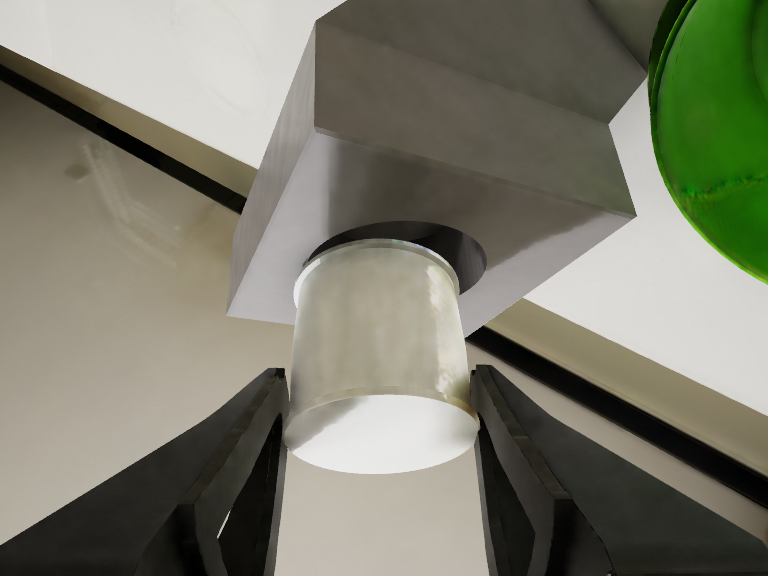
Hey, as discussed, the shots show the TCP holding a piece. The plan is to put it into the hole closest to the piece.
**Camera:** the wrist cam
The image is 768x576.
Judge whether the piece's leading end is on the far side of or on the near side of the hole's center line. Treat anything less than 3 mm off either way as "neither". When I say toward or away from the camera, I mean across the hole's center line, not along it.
Far side
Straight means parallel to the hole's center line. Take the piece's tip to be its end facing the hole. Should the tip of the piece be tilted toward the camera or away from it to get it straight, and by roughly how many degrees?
Toward the camera, 10.0°
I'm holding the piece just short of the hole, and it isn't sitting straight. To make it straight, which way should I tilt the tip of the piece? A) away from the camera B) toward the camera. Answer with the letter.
B
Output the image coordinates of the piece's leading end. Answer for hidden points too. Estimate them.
(376, 293)
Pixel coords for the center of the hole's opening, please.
(396, 272)
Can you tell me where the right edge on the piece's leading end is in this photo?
(458, 289)
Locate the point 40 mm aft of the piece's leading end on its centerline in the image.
(380, 418)
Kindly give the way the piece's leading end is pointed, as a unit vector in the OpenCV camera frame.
[-0.03, -0.79, 0.62]
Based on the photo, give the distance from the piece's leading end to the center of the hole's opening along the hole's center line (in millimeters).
4.4 mm
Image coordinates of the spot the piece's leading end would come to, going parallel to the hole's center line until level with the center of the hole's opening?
(376, 280)
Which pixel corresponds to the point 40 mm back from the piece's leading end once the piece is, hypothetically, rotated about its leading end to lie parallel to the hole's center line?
(382, 428)
